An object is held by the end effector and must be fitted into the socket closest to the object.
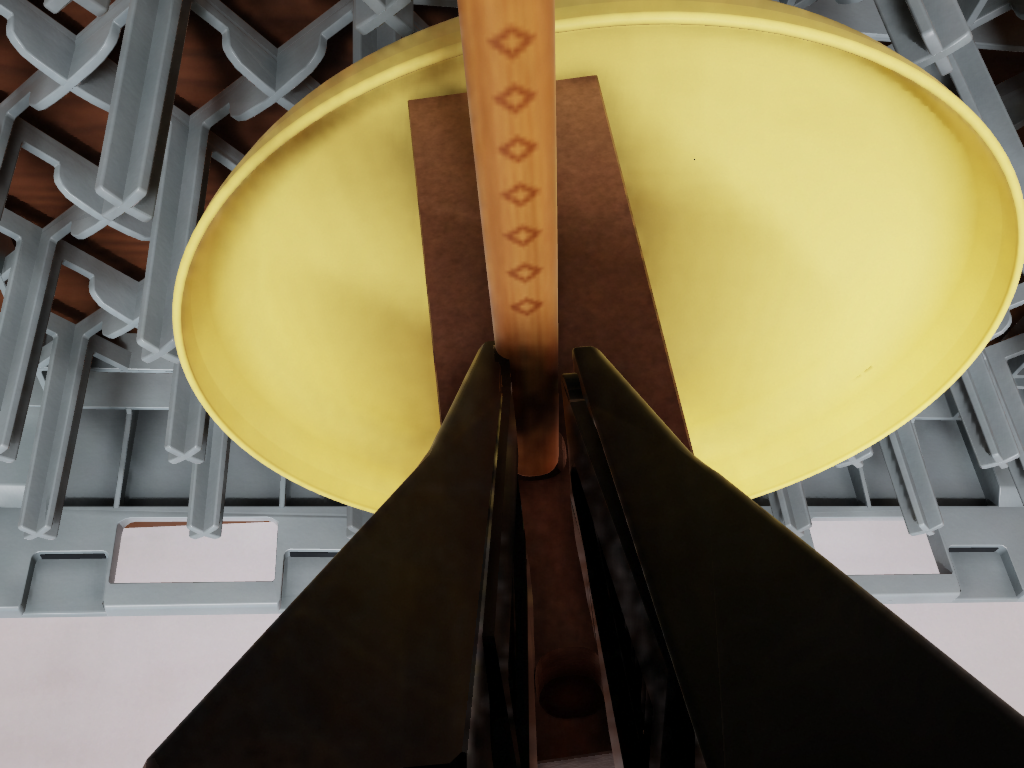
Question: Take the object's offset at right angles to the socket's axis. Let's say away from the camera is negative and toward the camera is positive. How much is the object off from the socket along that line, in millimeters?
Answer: +2.5 mm
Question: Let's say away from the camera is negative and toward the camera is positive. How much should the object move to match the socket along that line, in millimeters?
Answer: -2.5 mm
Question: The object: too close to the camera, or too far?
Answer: Too close
